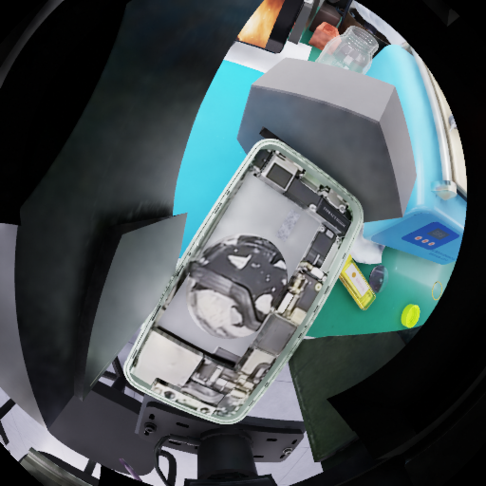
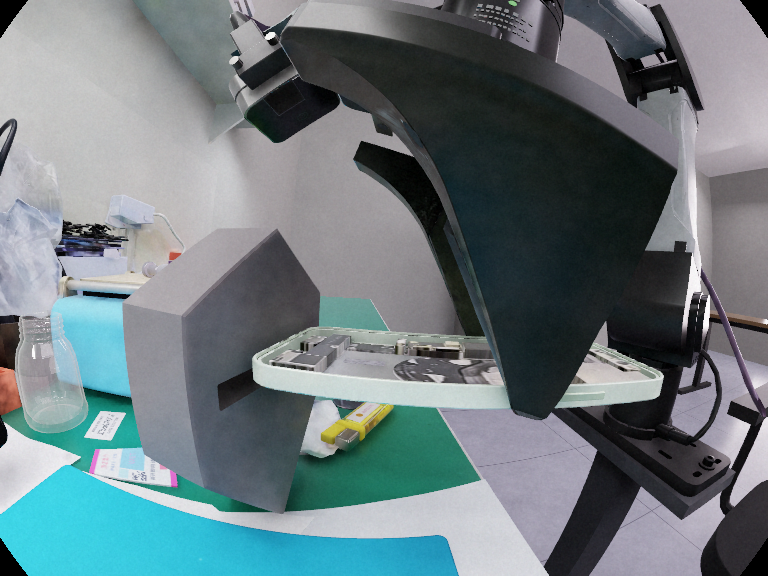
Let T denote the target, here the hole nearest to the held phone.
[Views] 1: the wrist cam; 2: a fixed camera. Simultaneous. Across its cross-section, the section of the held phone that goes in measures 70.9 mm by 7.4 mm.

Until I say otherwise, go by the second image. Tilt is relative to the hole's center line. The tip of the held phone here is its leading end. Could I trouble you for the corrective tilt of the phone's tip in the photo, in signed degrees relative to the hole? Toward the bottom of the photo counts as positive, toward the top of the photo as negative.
-2.5°
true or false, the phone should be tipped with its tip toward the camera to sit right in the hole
false
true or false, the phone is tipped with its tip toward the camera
true
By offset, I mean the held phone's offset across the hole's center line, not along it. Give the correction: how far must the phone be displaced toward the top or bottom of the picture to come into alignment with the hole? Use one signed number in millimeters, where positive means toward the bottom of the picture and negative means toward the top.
+10 mm
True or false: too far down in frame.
False
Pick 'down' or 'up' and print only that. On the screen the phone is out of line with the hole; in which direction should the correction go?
down
